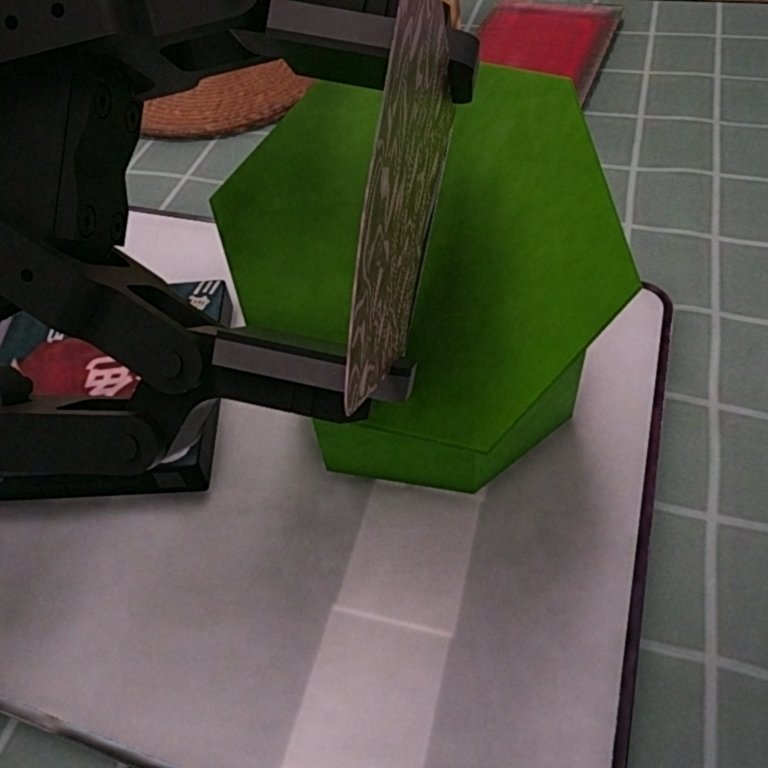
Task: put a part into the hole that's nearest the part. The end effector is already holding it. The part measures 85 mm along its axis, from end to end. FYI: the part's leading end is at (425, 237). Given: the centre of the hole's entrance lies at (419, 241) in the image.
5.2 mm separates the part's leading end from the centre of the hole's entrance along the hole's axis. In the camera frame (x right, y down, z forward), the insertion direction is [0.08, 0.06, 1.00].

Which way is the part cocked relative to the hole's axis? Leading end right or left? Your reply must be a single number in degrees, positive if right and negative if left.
+3
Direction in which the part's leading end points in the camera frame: [0.12, -0.12, 0.99]
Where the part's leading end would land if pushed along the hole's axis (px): (426, 243)
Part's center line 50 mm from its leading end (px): (406, 209)
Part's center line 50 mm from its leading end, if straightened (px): (420, 150)

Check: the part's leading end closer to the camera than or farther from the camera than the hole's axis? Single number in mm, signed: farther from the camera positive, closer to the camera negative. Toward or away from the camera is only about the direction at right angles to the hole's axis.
-0.6

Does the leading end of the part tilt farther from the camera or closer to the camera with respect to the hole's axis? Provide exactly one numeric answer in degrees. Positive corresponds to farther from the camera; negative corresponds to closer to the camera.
+10

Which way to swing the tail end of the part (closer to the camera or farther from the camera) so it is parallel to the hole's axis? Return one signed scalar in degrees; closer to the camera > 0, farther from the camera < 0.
-10
